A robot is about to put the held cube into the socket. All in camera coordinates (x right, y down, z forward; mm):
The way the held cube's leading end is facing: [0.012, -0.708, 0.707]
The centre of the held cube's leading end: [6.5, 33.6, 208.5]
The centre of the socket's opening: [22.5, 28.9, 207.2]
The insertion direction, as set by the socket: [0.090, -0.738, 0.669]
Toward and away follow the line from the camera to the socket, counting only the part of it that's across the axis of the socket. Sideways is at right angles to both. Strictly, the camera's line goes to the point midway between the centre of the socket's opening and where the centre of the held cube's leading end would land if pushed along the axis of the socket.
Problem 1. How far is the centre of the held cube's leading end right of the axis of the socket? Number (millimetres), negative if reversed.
-15.8

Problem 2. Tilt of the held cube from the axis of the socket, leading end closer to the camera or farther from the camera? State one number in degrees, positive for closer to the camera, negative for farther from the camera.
-2.7

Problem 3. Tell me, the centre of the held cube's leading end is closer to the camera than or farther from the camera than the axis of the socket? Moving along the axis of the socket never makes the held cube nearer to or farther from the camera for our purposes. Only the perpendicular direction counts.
Farther

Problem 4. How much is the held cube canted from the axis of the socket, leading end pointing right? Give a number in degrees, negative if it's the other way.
-4.5
